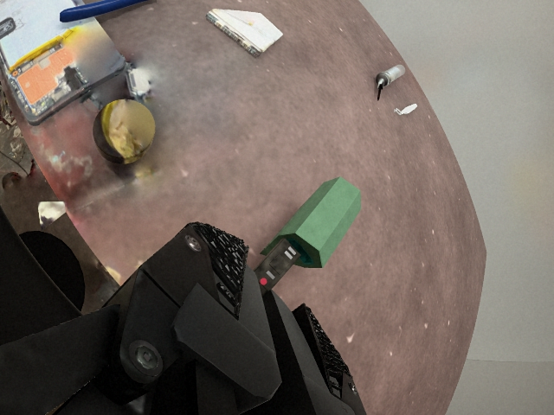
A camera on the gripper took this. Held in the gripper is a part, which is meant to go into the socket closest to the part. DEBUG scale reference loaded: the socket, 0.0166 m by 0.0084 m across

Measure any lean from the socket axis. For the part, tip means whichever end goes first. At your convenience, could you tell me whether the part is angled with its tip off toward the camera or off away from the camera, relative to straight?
Toward
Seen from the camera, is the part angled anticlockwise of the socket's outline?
Yes
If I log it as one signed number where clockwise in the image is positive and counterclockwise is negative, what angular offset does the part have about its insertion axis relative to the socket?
-9°
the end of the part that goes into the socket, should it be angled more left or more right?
left
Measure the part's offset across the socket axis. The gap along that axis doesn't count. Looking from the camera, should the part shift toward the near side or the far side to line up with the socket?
Far side
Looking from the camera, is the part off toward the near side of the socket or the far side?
Near side
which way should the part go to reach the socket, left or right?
right
